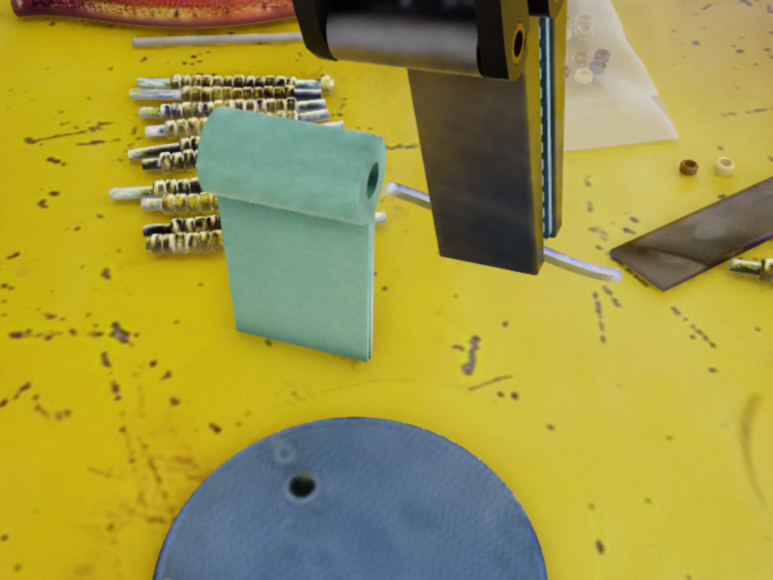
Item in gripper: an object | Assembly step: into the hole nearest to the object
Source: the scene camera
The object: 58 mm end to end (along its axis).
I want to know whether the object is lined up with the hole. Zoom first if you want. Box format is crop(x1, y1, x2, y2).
crop(330, 130, 440, 240)
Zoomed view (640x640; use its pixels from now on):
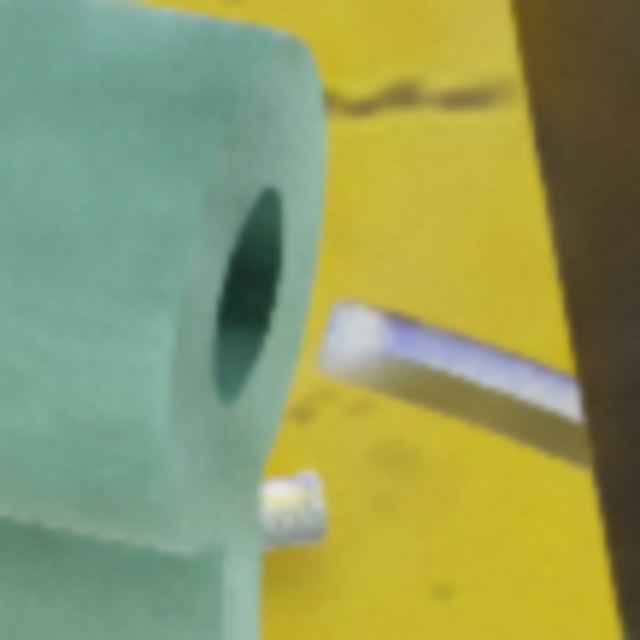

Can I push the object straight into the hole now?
No. Swing the object's rear end 11.0 deg toward the top of the picture and 3.5 deg to the near side, pivoting on its leading end. Then guide it straight in.

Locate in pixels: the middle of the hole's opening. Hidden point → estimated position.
[249, 296]

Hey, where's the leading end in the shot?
[320, 330]

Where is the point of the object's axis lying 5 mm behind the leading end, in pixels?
[435, 377]

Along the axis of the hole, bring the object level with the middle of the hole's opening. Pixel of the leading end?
[253, 316]
